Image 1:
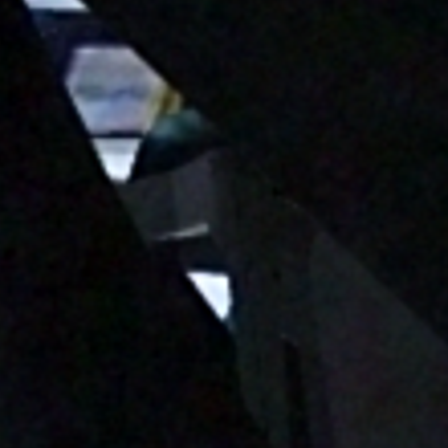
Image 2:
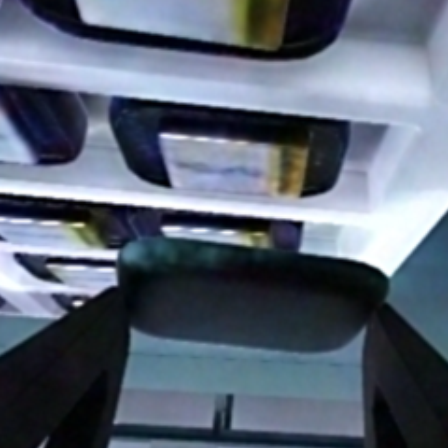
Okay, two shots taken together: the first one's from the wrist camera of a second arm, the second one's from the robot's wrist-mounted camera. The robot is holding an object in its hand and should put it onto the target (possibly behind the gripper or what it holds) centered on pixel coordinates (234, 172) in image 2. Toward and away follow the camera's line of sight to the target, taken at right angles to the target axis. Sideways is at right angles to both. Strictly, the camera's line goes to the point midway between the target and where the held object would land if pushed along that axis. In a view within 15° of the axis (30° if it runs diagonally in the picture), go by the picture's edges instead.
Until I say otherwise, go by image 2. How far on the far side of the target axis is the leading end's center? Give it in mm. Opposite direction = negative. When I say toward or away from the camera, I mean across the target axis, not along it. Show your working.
Image 2: leading end at (249,297), target at (234,172)
Image 1: leading end at (228,192), target at (124,94)
Let g be the gap along the axis, d the offset away from image 2's camera, and s the offset to the right in image 2
s ≈ 5.1 mm
In image 2 it looks 22.0 mm out along the axis: 0.91 g + 0.41 d - 0.01 s = 22.0
In image 1 it looks 8.5 mm across the axis (right is positive): -0.6 d + 0.8 s = 8.5
Solving: g = 27.6 mm, d = -7.4 mm
So: -7.4
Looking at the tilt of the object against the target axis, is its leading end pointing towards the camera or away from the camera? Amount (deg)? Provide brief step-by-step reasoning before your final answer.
Leading end at (249,297)
10 mm back along its center line: (244,351)
If it were straight, that would be at (244,354)
The difference has a component of 1.7 px towards the camera
At about 0.92 px/mm, that's 1.7 / 0.92 = 1.8 mm
Its back end leans asin(1.8 / 10) = 10° that way, so its leading end points away from the camera
So: 10° away
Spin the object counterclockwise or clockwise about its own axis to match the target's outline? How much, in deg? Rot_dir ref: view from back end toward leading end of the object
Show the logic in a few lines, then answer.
Across its leading end, its midline runs from (117,281) to (372,311)
Matched to the target, that would run from (118,289) to (376,304)
So it's rolled about 8° clockwise
So: 8° counterclockwise
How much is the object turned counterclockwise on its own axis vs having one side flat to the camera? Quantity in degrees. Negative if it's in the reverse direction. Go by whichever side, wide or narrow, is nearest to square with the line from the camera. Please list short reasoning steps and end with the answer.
Across its leading end, its midline runs from (117,281) to (372,311)
Square to the camera, that would run from (118,288) to (376,305)
So it's rolled about 6° clockwise
So: -6
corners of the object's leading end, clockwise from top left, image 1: (151,102), (358,124), (302,278), (99,258)
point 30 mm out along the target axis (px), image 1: (201,227)
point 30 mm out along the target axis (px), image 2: (218,317)
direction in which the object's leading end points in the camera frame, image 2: [0.03, -0.82, 0.57]
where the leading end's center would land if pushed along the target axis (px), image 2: (261,159)
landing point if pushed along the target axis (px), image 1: (155,72)
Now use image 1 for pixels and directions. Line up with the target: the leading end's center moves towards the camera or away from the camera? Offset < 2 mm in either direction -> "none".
away
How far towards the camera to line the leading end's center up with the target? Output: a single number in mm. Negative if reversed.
-2.6
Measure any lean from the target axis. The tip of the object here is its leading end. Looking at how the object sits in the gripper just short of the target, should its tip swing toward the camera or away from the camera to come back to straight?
Its tip should swing 8° toward the camera.
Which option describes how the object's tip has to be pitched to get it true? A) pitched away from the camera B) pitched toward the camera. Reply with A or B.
B
